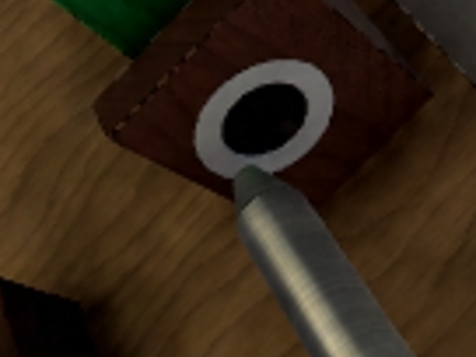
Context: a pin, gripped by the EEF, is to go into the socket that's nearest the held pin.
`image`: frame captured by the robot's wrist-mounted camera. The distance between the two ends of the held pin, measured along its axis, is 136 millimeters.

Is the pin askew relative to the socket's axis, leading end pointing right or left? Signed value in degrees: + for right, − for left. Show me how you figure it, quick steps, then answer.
Leading end at (246, 175)
20 mm back along its center line: (318, 289)
If it were straight, that would be at (315, 290)
The difference has a component of 3.0 px right
At about 9.24 px/mm, that's 3.0 / 9.24 = 0.3 mm
Its tail end leans asin(0.3 / 20) = 1° that way, so its leading end points left
So: -1

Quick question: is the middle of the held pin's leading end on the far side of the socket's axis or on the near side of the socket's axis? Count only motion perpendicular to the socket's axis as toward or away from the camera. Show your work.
Leading end at (246, 175), socket at (265, 120)
Gap along the axis ≈ 14.0 mm
Pushed straight in, it lands at (205, 108)
Its miss has a component of 41.4 px to the near side
Scale that way ≈ 5.16 px/mm
Offset = 41.4 / 5.16 = 8.0 mm
So: near side

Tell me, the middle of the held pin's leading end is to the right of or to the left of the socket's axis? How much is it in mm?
left, 6.0 mm
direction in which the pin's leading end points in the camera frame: [-0.52, -0.56, 0.64]
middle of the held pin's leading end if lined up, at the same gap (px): (307, 184)
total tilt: 1°
